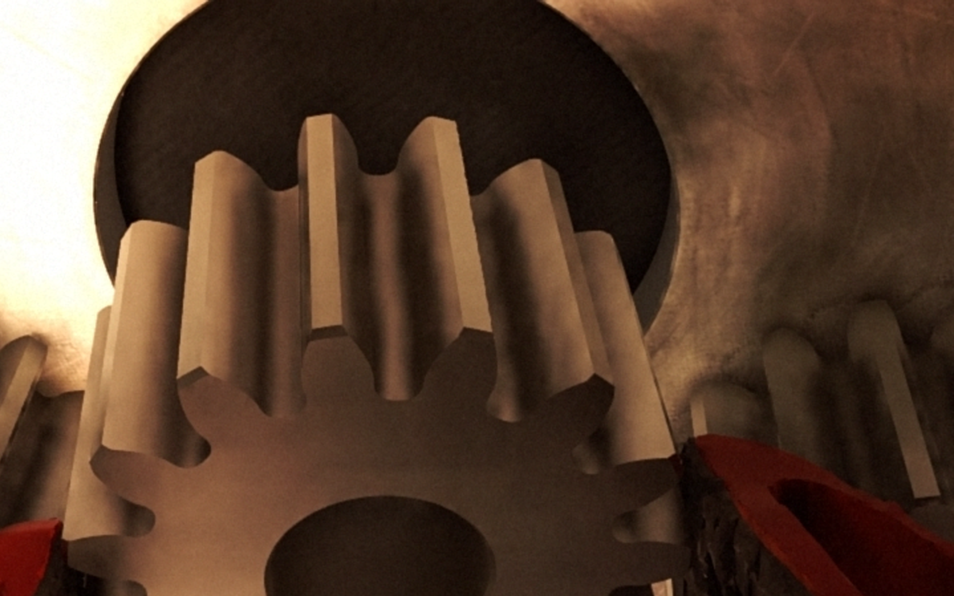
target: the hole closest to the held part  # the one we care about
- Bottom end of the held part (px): (364, 345)
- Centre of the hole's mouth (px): (381, 238)
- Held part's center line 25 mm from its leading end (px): (379, 573)
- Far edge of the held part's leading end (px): (337, 532)
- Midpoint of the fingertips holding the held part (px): (376, 476)
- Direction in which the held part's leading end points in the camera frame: [-0.03, -0.65, 0.76]
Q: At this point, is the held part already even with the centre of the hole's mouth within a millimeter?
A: No
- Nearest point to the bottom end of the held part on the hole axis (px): (366, 339)
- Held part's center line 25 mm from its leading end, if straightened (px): (331, 570)
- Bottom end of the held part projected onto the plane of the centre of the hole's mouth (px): (379, 243)
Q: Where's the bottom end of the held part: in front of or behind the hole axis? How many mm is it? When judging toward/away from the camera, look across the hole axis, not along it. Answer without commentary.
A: Behind, 0.6 mm
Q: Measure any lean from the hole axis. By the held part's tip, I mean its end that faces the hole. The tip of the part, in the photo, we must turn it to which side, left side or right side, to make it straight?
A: right
